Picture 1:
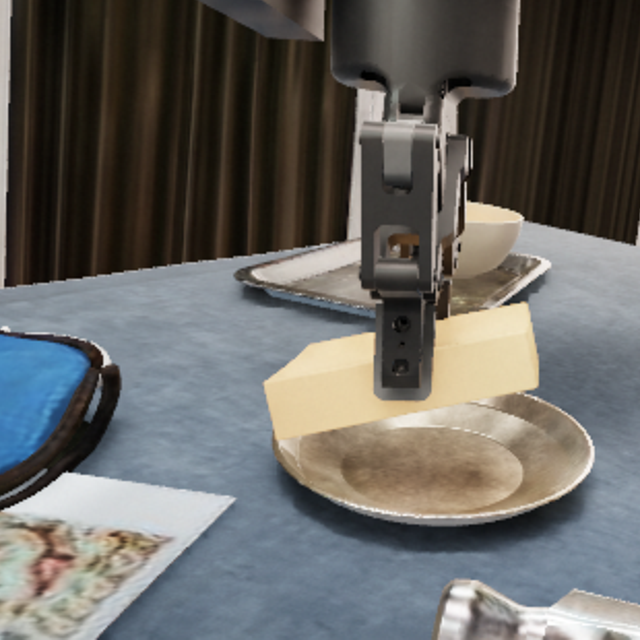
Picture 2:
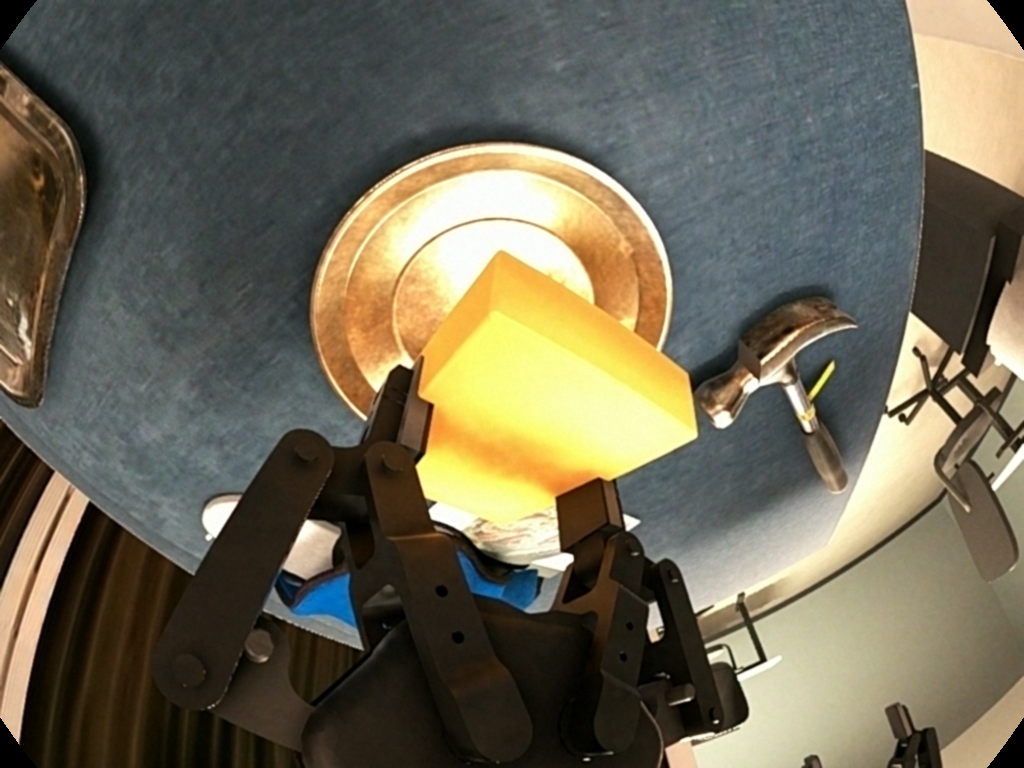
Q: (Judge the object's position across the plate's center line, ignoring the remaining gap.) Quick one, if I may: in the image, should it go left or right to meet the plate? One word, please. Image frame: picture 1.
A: right
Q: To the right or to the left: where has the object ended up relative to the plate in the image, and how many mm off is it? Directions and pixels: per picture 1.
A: To the left, 10 mm
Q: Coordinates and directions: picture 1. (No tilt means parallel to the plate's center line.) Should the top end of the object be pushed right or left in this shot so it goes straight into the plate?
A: Right.
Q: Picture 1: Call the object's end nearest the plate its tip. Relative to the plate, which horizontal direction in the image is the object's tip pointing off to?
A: Right
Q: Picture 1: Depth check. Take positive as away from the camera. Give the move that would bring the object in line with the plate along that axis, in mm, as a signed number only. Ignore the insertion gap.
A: +6
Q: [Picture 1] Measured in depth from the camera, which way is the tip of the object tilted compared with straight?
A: Toward the camera
